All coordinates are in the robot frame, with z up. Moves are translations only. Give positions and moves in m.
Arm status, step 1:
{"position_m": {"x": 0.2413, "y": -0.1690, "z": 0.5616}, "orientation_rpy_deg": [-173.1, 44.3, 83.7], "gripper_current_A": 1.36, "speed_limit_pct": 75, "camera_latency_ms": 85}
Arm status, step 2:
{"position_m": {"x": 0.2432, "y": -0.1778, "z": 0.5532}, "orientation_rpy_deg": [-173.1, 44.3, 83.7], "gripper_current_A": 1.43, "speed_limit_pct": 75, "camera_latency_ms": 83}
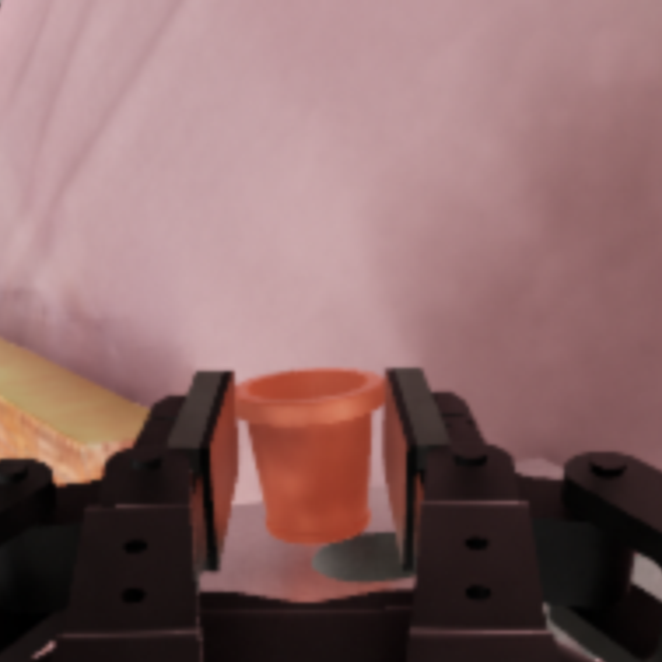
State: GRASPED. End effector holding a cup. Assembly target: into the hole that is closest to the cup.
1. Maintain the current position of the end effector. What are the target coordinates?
{"x": 0.2432, "y": -0.1778, "z": 0.5532}

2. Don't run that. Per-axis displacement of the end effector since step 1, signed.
{"x": 0.0019, "y": -0.0088, "z": -0.0084}
